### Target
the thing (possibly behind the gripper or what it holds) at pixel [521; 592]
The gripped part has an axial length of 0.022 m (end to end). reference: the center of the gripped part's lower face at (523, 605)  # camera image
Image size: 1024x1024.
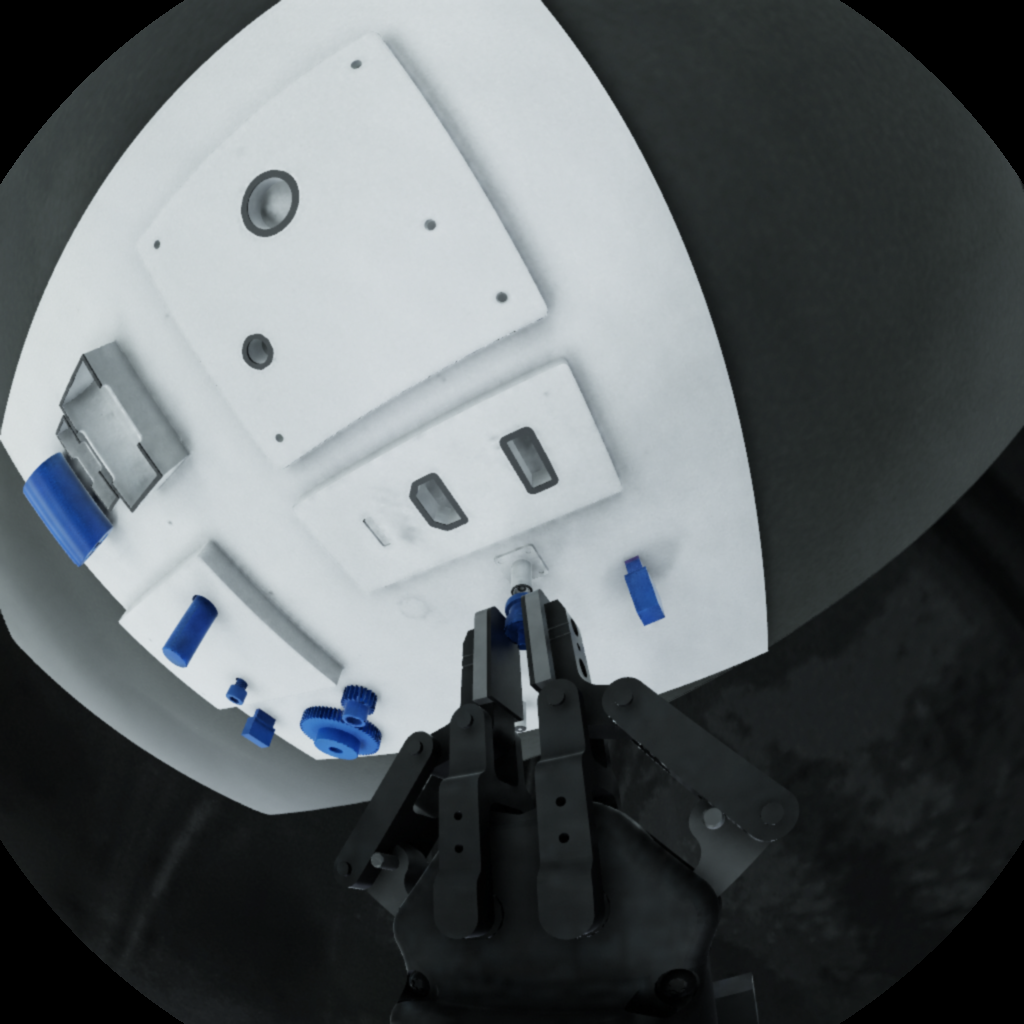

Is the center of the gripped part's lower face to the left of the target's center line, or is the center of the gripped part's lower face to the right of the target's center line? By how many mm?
Right, 0.6 mm
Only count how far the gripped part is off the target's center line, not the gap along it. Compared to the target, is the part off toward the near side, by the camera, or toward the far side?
Toward the far side, 3.0 mm.
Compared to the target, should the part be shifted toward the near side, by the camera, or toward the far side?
Toward the near side, 3.0 mm.
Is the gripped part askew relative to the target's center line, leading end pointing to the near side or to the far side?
Far side
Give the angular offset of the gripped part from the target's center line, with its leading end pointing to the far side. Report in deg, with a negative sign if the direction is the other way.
5.9
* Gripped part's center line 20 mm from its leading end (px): (523, 642)
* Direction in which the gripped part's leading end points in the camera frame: [0.03, -0.47, 0.88]
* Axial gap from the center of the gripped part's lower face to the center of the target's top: 4.2 mm
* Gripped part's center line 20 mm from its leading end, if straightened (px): (524, 646)
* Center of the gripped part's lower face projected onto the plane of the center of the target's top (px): (523, 597)
